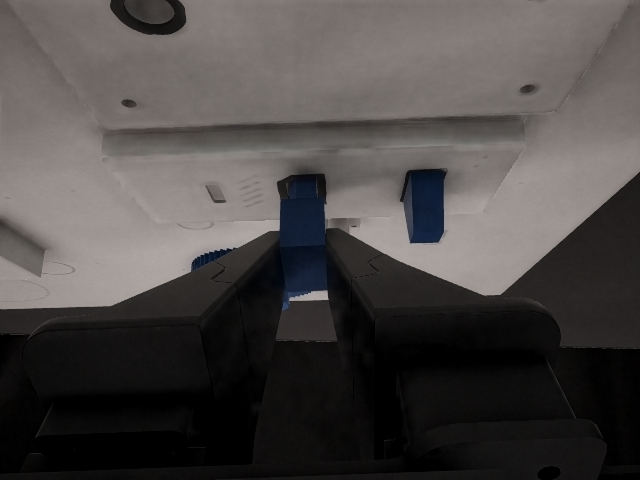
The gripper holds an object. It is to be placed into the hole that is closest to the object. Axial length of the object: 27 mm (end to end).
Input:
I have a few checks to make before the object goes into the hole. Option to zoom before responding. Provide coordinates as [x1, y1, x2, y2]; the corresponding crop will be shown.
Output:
[210, 120, 410, 320]
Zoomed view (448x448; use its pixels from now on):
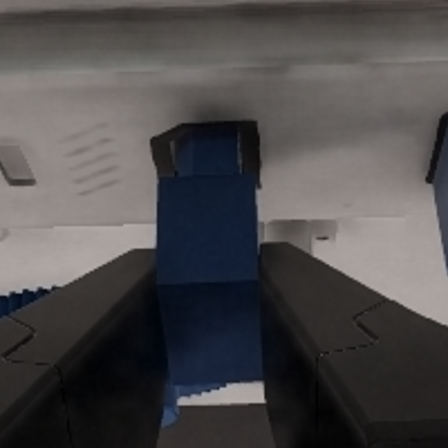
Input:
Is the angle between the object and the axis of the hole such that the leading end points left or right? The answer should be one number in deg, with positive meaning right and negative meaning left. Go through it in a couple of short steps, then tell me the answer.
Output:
Leading end at (211, 170)
20 mm back along its center line: (212, 289)
If it were straight, that would be at (213, 313)
The difference has a component of 0.9 px left
At about 7.95 px/mm, that's 0.9 / 7.95 = 0.1 mm
Its rear end leans asin(0.1 / 20) = 0° that way
Final answer: 0
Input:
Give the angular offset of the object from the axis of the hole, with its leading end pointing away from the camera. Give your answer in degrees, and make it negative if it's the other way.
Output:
19
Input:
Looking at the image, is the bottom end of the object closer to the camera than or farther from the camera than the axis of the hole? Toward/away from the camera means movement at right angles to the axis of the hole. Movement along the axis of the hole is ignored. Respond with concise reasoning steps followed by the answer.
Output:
Leading end at (211, 170), hole at (207, 158)
Gap along the axis ≈ 4.8 mm
Pushed straight in, it lands at (211, 138)
Its miss has a component of 20.8 px closer to the camera
Scale that way ≈ 3.08 px/mm
Offset = 20.8 / 3.08 = 6.8 mm
Final answer: closer
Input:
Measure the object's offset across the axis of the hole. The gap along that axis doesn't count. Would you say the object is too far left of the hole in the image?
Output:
No
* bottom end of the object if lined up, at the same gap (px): (207, 190)
